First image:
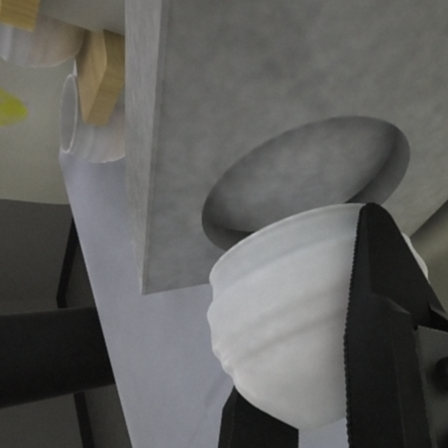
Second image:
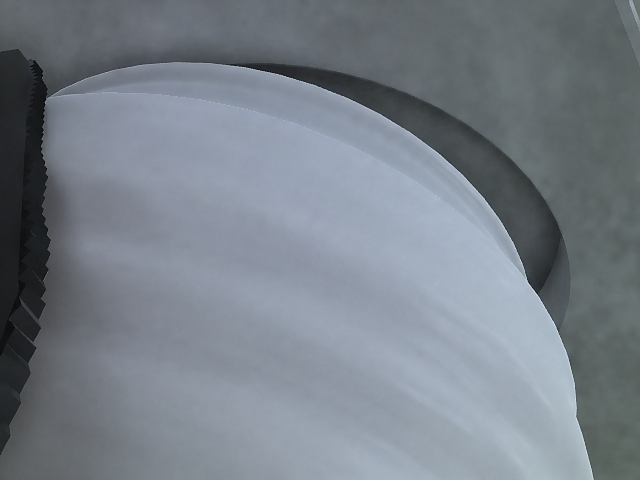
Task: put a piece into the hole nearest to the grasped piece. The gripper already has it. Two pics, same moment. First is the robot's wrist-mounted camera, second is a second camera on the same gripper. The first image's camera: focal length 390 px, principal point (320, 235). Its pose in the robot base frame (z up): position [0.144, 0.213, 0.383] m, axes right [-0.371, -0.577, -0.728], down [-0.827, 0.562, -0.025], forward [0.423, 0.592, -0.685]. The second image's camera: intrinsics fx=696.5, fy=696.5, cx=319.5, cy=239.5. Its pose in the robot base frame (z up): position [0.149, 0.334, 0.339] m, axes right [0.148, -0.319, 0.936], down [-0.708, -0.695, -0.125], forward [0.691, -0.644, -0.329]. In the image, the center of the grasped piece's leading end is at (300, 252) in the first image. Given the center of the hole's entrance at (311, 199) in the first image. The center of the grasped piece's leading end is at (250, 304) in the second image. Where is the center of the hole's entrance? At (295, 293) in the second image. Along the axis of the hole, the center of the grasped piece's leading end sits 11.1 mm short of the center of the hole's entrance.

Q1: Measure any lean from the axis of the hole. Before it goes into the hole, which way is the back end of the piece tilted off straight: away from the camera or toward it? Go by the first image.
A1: The back end is tilted 4° away from the camera.

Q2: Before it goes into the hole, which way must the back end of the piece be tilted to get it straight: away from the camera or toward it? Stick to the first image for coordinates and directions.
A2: The back end must be tilted 4° toward the camera.

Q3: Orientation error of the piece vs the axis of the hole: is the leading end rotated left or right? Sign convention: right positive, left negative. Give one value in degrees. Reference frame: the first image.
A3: 1

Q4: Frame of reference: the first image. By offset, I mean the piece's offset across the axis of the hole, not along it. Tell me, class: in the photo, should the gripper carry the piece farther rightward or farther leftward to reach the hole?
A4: It should carry it farther rightward.

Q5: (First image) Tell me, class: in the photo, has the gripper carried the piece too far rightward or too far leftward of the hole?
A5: It has carried it too far leftward.

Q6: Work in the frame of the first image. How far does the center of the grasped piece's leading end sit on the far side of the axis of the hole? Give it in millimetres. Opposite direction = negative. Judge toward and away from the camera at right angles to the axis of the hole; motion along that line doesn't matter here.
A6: 7
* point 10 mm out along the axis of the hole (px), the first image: (323, 227)
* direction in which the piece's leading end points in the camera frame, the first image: [-0.36, -0.86, 0.36]
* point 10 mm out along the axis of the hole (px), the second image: (280, 361)
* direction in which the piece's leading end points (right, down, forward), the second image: [0.20, -0.66, 0.72]
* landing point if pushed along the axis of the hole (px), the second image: (272, 227)
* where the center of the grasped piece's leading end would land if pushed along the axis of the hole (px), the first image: (287, 221)
